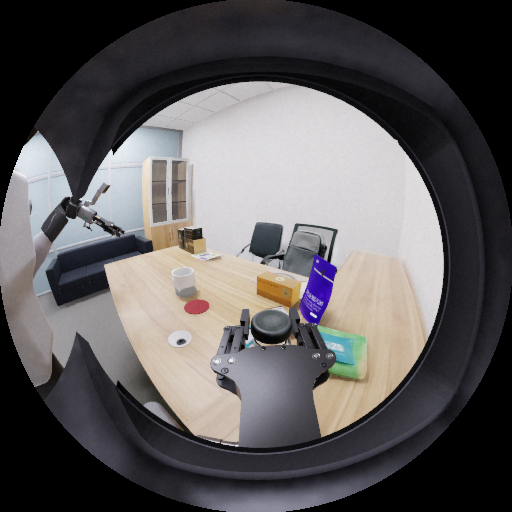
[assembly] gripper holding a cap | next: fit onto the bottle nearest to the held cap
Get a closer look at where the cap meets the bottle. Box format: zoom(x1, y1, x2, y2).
zoom(220, 280, 320, 380)
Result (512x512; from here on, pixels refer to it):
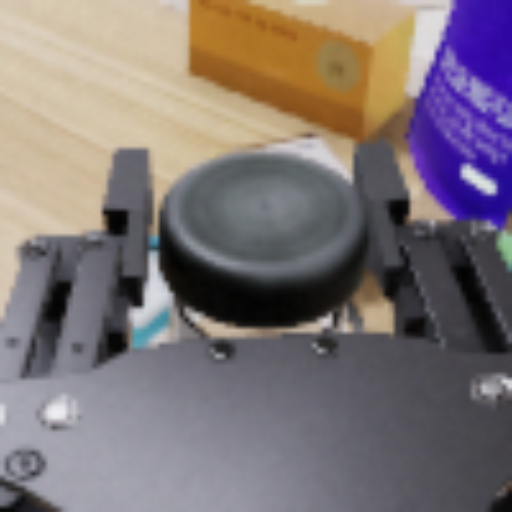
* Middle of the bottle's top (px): (260, 290)
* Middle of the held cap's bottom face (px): (262, 255)
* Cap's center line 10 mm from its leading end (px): (264, 217)
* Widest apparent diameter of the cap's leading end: 212 px
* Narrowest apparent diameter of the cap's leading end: 142 px
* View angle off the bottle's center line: 46°
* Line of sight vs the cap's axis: 47°
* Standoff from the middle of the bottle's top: 8.5 mm
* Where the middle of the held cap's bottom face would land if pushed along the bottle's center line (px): (259, 285)
